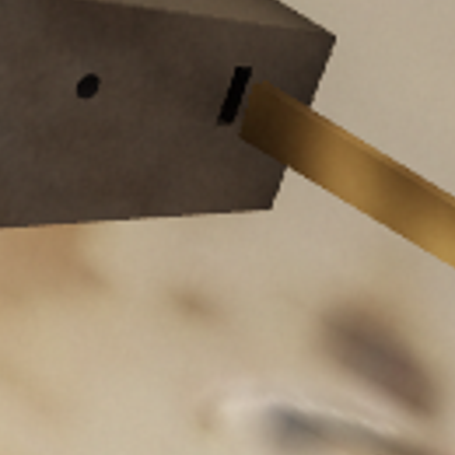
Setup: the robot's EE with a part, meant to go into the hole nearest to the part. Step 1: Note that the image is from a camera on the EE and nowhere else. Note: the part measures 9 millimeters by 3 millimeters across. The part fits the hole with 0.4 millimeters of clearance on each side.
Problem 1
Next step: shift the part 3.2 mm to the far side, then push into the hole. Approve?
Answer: No. Turn the part 6.7° clockwise, as seen from its back end. Then make that move, and push it straight in.
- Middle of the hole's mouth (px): (234, 96)
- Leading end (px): (252, 109)
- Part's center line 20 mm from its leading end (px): (370, 181)
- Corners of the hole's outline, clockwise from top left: (236, 66), (252, 68), (232, 125), (215, 124)
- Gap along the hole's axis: 5.1 mm
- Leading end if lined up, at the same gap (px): (264, 114)
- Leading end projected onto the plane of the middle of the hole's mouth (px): (222, 91)
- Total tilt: 0.6°
